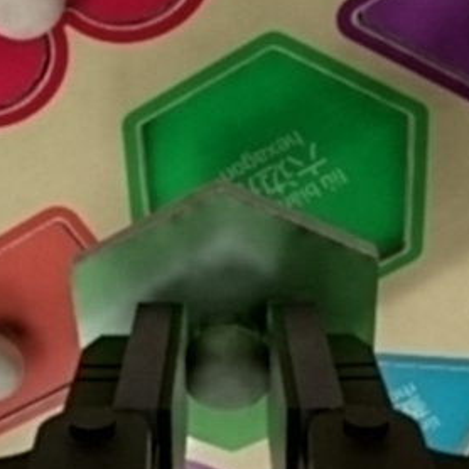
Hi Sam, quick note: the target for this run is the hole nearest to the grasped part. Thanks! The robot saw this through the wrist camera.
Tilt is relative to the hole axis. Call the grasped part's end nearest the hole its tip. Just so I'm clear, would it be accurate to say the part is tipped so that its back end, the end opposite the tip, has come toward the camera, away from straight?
No
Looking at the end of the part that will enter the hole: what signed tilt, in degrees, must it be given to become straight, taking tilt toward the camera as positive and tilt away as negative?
-3°
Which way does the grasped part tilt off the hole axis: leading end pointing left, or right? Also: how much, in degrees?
1 degree left
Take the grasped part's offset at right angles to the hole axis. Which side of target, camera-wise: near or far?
Far.
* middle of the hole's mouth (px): (277, 189)
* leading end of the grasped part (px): (226, 320)
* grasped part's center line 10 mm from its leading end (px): (227, 365)
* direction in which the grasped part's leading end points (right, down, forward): [-0.02, -0.51, 0.86]
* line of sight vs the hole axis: 29 degrees
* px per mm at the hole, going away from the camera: 5.2
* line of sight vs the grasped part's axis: 39 degrees
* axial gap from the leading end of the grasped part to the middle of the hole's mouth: 29.1 mm
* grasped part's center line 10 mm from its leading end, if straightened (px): (225, 362)
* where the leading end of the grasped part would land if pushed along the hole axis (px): (228, 220)
